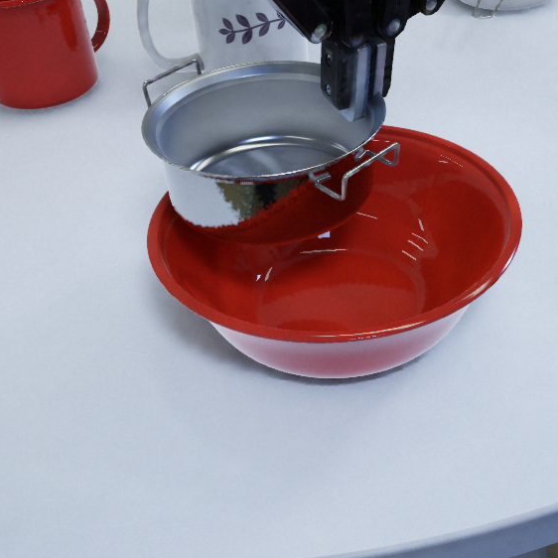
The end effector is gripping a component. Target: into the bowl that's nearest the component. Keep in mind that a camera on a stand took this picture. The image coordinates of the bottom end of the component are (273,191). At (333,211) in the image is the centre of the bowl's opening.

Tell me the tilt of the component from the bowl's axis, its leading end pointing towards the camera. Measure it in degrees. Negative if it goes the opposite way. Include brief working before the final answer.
Leading end at (273,191)
30 mm back along its center line: (266,132)
If it were straight, that would be at (266,132)
The difference has a component of 0.1 px away from the camera
At about 1.15 px/mm, that's 0.1 / 1.15 = 0.1 mm
Its upper end leans asin(0.1 / 30) = 0° that way
Final answer: 0

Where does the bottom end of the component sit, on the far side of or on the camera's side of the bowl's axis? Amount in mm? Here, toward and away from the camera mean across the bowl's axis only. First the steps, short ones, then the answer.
Leading end at (273,191), bowl at (333,211)
Gap along the axis ≈ 6.1 mm
Pushed straight in, it lands at (275,202)
Its miss has a component of 14.2 px away from the camera
Scale that way ≈ 1.26 px/mm
Offset = 14.2 / 1.26 = 11.3 mm
Final answer: Far side, 11.3 mm
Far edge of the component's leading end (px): (271,144)
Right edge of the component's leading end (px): (367,183)
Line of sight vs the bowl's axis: 55°
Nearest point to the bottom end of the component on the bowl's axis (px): (332,200)
